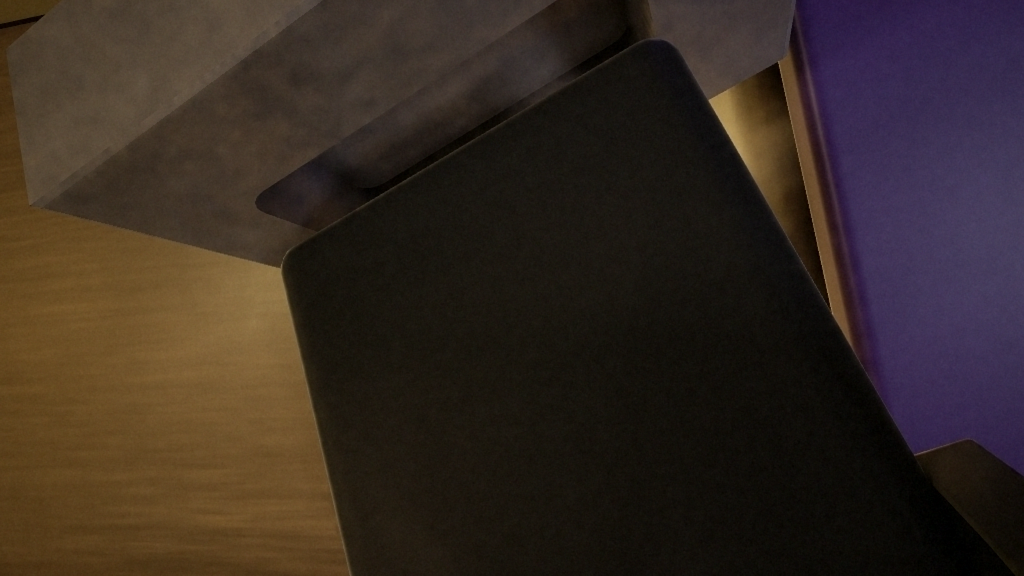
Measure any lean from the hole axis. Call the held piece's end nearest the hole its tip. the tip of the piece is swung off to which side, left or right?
right
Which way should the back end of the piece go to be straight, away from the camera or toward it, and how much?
Away from the camera, 3 degrees.
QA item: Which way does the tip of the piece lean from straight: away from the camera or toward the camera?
The tip leans 3° away from the camera.
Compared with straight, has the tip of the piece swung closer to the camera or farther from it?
farther
